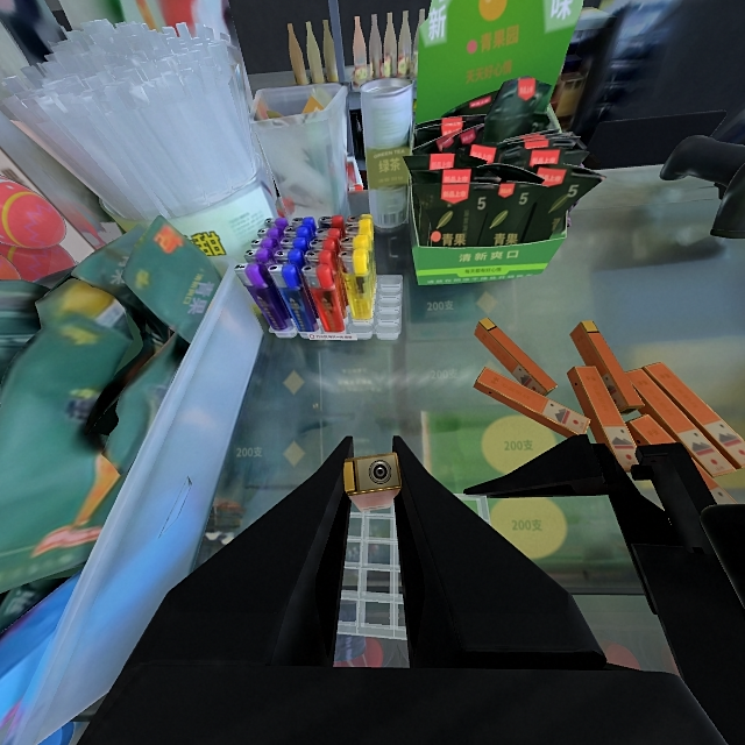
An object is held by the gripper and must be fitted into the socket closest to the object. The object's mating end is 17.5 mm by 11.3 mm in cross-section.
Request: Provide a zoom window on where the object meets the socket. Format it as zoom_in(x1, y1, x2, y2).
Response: zoom_in(320, 440, 440, 560)
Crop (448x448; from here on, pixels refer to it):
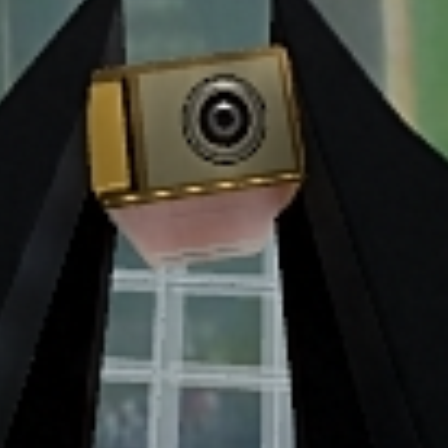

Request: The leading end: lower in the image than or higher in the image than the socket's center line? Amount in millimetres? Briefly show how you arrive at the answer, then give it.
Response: Leading end at (201, 221), socket at (221, 235)
Gap along the axis ≈ 20.1 mm
Pushed straight in, it lands at (209, 233)
Its miss has a component of 1.6 px toward the top of the picture
Scale that way ≈ 6.42 px/mm
Offset = 1.6 / 6.42 = 0.2 mm
So: higher, 0.2 mm

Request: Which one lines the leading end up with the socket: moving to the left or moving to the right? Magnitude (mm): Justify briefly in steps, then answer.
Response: Leading end at (201, 221), socket at (221, 235)
Gap along the axis ≈ 20.1 mm
Pushed straight in, it lands at (209, 233)
Its miss has a component of 12.0 px to the left
Scale that way ≈ 5.76 px/mm
Offset = 12.0 / 5.76 = 2.1 mm
So: right, 2.1 mm

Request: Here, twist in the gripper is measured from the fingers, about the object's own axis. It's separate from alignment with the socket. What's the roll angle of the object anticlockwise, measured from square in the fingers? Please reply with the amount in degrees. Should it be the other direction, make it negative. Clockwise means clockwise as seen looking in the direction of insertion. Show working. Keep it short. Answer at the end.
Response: Across its leading end, its midline runs from (145, 229) to (256, 212)
Square in the fingers, that would run from (145, 220) to (257, 221)
So it's rolled about 8° anticlockwise
So: 8

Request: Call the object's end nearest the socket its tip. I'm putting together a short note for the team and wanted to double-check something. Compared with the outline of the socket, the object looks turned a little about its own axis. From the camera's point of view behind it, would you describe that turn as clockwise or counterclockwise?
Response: Counterclockwise

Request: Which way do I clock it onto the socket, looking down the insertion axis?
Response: Clockwise

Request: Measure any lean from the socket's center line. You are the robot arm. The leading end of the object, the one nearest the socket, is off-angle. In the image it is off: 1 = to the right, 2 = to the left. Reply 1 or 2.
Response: 2
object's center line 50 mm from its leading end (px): (199, 175)
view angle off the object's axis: 5 deg
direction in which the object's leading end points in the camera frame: [0.01, 0.52, 0.86]
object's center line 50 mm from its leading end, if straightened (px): (170, 171)
